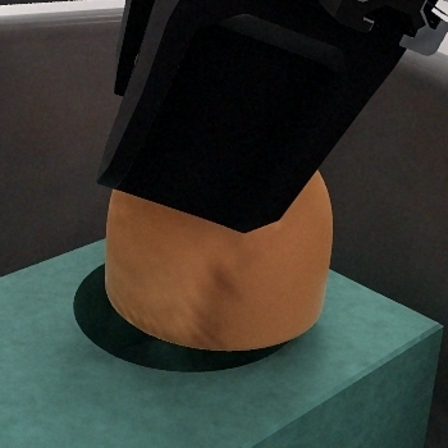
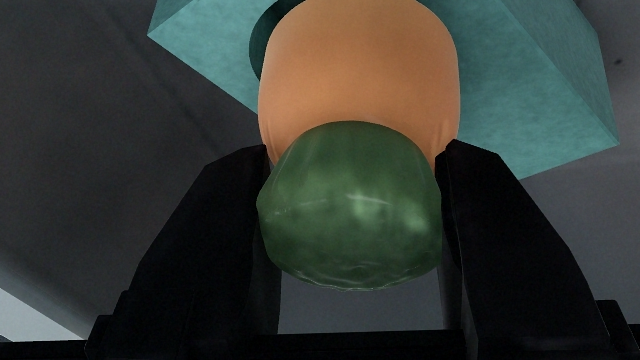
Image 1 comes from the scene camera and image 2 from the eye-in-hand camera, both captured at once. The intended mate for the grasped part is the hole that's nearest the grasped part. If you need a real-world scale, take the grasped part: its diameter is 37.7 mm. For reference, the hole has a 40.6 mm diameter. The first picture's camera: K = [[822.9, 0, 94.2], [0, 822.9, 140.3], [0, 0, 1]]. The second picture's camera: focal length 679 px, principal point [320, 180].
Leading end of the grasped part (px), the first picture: [210, 288]
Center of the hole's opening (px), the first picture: [184, 301]
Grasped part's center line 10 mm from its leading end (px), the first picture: [215, 237]
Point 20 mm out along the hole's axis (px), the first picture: [188, 200]
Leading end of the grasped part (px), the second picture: [361, 63]
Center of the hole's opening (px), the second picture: [347, 60]
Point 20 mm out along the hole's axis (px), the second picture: [341, 138]
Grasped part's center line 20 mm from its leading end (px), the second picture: [356, 142]
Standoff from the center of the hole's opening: 4.7 mm
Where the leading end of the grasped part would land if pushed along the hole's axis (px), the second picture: [362, 46]
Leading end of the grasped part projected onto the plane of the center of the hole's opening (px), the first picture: [209, 311]
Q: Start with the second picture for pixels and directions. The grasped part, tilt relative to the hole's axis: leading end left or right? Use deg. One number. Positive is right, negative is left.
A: 0
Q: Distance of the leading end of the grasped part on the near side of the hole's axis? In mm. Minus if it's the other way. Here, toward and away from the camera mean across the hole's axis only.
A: 4.3
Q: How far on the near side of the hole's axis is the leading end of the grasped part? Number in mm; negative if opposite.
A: 4.3
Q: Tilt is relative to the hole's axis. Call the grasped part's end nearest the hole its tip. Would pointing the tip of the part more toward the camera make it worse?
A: No
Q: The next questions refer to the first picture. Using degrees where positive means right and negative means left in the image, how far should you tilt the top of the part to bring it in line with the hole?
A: -3°
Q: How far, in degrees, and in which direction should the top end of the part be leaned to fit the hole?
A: 3° to the left
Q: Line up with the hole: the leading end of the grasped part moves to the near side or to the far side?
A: Far side
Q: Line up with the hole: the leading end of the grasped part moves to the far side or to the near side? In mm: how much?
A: 2.7 mm to the far side
